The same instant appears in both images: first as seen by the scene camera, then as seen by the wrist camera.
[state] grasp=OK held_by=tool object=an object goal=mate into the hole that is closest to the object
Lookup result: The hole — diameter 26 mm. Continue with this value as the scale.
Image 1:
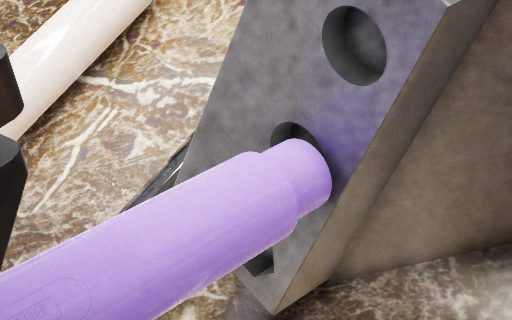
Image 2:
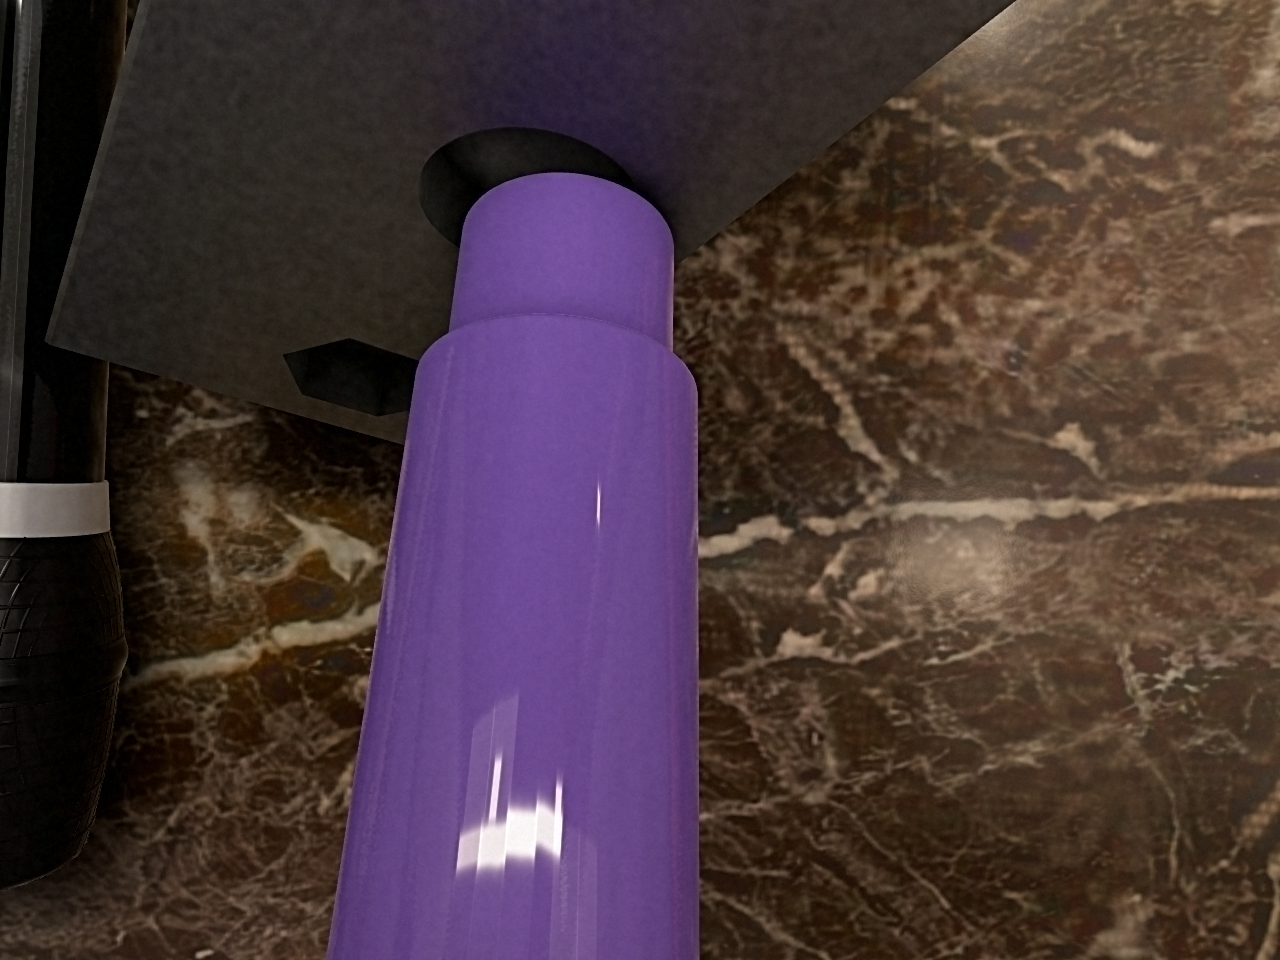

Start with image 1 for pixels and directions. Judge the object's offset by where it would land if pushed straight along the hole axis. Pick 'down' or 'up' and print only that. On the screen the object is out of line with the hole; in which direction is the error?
down
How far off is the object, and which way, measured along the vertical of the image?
5.7 mm toward the bottom
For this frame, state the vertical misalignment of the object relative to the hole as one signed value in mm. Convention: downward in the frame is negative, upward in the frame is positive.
-5.7 mm
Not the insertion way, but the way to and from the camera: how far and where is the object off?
1.6 mm too close to the camera
